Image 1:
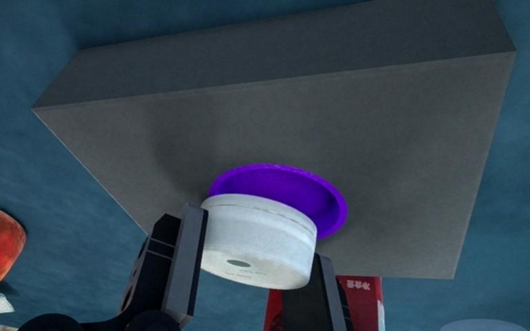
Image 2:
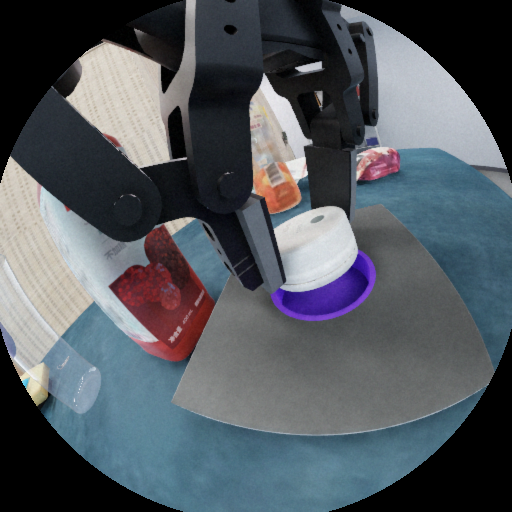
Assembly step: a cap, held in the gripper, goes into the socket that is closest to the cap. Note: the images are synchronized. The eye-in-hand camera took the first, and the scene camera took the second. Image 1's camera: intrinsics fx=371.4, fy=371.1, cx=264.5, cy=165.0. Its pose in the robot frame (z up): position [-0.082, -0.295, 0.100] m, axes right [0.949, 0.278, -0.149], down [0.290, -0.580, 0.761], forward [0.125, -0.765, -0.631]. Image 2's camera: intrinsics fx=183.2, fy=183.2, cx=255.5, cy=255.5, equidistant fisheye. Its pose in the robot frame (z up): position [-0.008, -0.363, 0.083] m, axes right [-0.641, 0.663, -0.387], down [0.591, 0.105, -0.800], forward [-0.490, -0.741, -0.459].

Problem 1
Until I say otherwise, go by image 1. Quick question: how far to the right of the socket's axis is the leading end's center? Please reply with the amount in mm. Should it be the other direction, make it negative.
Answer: -5.3
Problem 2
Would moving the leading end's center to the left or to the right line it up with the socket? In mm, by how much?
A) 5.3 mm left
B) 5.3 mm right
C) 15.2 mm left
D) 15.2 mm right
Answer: B
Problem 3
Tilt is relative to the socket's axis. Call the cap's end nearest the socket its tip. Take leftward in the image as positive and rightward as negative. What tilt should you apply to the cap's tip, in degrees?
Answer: 3°
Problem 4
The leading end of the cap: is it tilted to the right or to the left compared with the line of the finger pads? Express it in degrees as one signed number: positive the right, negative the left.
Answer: 0
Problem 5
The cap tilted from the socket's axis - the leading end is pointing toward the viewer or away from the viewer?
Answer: toward
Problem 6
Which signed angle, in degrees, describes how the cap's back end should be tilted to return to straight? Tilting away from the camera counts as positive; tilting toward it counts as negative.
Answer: -10°
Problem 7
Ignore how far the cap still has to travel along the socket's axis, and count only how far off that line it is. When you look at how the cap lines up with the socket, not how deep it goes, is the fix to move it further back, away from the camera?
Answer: No
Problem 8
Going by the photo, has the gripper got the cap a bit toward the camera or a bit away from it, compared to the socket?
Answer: A bit away from the camera, 3.8 mm.
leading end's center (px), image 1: (258, 220)
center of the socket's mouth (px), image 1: (276, 208)
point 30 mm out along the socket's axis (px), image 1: (262, 294)
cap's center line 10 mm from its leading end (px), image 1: (251, 248)
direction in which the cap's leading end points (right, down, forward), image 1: [0.21, -0.85, 0.49]
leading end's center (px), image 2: (314, 260)
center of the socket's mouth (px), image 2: (321, 275)
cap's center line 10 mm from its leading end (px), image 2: (306, 242)
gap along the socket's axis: 3.7 mm
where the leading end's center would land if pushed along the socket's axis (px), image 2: (316, 267)
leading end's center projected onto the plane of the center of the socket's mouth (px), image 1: (260, 211)
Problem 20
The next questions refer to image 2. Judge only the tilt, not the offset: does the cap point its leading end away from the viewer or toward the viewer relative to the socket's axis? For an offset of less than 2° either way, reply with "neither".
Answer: toward
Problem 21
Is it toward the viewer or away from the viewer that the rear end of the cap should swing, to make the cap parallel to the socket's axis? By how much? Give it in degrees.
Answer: 7° toward
